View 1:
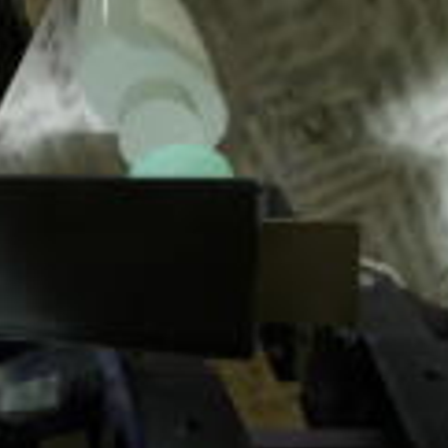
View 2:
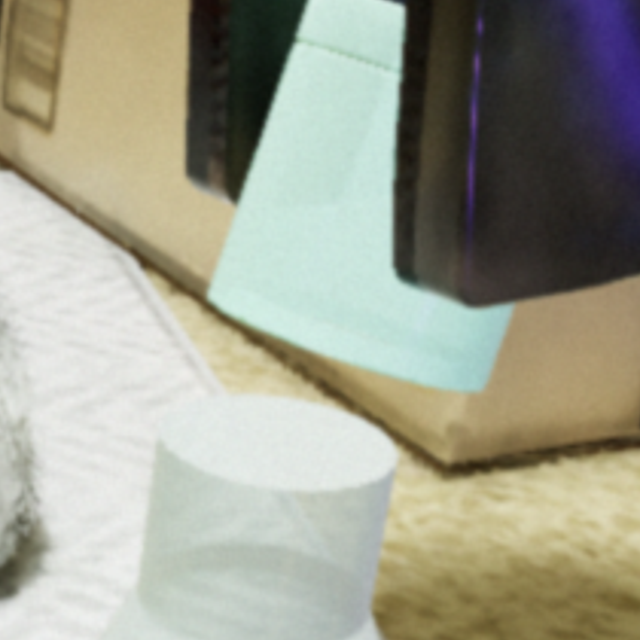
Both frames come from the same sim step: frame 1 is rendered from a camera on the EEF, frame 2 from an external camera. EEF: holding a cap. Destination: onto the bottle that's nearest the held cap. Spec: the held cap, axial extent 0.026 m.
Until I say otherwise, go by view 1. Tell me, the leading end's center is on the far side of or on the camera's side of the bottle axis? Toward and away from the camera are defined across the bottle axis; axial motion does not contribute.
Far side
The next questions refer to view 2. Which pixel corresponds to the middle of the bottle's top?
(280, 440)
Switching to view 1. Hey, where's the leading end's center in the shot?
(178, 183)
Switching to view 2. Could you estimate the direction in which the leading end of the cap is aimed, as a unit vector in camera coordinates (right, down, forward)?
[-0.34, 0.94, 0.06]
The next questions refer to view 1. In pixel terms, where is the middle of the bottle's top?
(160, 138)
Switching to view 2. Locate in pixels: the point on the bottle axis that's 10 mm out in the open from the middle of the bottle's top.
(299, 313)
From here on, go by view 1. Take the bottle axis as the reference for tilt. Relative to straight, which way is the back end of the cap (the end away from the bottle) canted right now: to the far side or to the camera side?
Far side
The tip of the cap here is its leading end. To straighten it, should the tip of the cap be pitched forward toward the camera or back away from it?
The tip should be pitched back away from the camera.
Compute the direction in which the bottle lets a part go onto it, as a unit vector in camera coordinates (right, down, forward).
[0.06, -0.45, 0.89]
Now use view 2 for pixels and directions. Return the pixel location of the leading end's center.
(346, 345)
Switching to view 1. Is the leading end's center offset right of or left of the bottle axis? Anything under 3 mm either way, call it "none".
none
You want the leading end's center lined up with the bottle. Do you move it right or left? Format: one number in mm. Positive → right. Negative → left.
-1.9
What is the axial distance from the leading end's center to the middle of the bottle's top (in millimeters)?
5.4 mm
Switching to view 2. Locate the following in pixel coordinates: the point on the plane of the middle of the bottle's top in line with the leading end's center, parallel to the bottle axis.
(336, 409)
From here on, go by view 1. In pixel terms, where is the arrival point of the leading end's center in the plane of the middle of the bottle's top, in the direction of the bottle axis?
(176, 172)
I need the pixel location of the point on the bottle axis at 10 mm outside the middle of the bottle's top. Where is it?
(164, 159)
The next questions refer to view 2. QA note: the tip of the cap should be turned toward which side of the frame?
Right
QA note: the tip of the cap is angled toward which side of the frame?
Left
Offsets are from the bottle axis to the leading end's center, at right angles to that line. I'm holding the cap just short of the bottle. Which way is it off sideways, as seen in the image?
Right.
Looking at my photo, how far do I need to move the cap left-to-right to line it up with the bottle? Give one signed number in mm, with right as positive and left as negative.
-3.8 mm
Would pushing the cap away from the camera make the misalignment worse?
Yes
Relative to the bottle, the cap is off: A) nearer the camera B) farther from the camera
B
